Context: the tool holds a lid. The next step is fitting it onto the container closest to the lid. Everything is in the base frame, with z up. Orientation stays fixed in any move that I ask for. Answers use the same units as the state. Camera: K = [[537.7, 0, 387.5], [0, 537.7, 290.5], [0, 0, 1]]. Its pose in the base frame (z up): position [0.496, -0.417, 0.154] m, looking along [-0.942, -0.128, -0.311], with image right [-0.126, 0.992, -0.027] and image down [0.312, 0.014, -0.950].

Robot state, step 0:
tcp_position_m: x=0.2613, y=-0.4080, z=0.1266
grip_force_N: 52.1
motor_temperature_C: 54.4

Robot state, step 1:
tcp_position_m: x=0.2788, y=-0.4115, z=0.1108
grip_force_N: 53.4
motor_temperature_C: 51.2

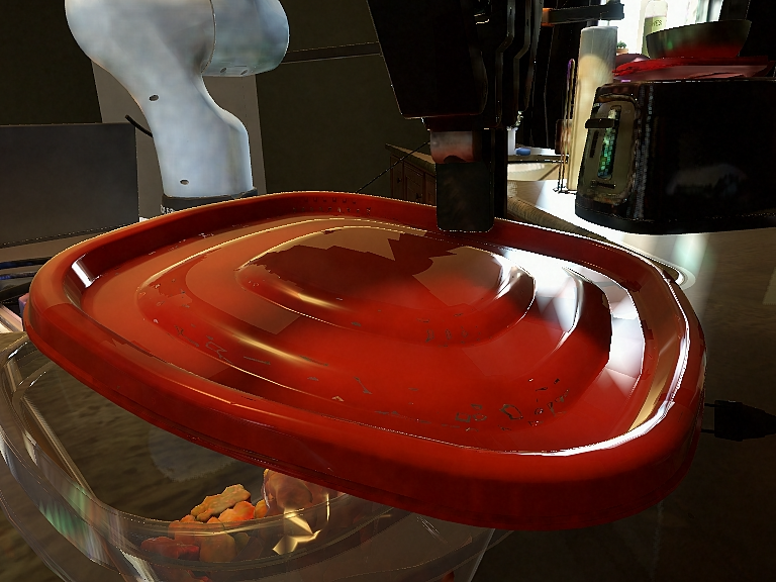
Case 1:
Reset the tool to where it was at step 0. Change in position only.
x=-0.0175, y=0.0035, z=0.0158
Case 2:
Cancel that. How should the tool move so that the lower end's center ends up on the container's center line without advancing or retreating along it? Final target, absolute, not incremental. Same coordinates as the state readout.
x=0.2784, y=-0.4427, z=0.1108
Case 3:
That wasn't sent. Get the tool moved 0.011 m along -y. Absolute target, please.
x=0.2788, y=-0.4225, z=0.1108
